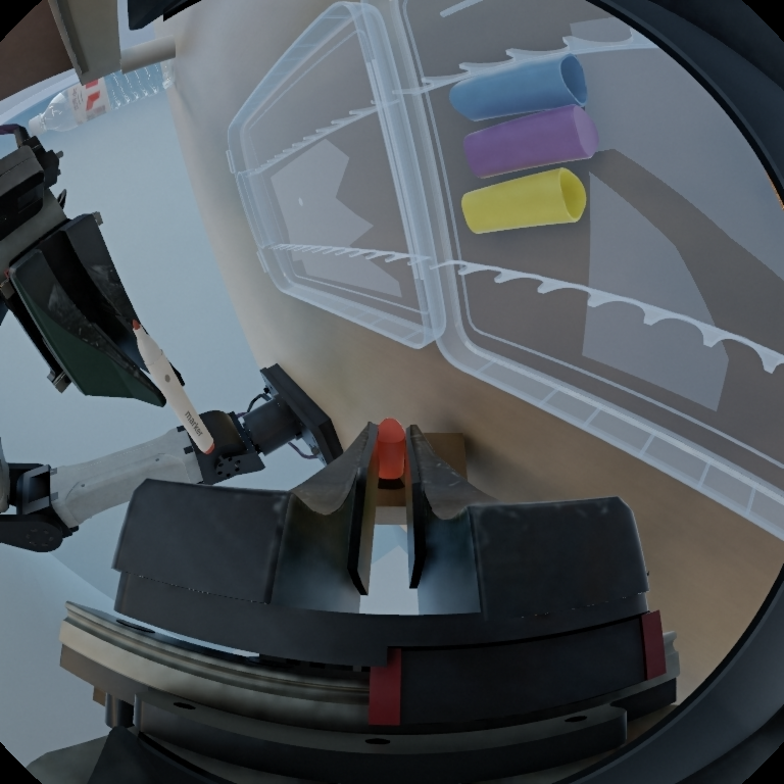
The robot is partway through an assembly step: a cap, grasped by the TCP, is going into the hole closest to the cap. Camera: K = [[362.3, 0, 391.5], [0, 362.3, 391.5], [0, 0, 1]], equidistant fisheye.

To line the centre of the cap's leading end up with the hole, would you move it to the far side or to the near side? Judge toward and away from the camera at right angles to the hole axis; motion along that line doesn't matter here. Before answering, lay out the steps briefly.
Leading end at (389, 468), hole at (389, 473)
Gap along the axis ≈ 1.6 mm
Pushed straight in, it lands at (389, 469)
Its miss has a component of 4.0 px to the far side
Scale that way ≈ 1.93 px/mm
Offset = 4.0 / 1.93 = 2.1 mm
So: near side
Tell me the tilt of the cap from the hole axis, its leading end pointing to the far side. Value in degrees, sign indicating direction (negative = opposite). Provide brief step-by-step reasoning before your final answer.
Leading end at (389, 468)
30 mm back along its center line: (389, 434)
If it were straight, that would be at (389, 433)
The difference has a component of 0.5 px to the near side
At about 2.18 px/mm, that's 0.5 / 2.18 = 0.2 mm
Its rear end leans asin(0.2 / 30) = 0° that way
So: 0
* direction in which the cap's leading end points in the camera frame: [-0.01, 0.62, 0.79]
